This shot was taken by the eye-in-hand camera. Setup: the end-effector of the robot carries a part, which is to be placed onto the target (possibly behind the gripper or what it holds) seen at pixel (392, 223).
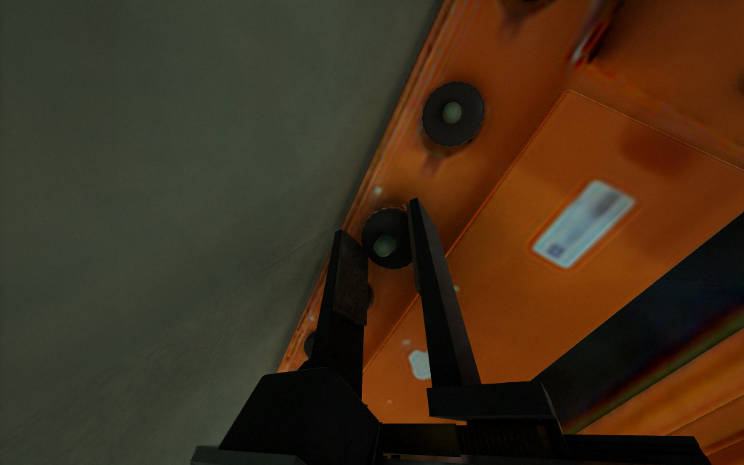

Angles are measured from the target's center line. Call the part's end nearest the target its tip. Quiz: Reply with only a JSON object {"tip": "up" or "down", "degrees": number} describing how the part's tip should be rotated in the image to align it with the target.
{"tip": "up", "degrees": 3.2}
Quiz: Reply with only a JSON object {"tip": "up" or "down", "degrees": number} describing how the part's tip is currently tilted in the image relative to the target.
{"tip": "down", "degrees": 3.2}
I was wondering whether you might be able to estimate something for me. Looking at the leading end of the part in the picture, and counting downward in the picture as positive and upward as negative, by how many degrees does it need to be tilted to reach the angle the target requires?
-3.2°
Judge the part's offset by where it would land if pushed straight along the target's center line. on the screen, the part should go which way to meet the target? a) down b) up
a
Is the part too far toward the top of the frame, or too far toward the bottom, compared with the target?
Too far toward the top
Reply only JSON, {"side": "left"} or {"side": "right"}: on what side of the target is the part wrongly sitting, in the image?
{"side": "right"}
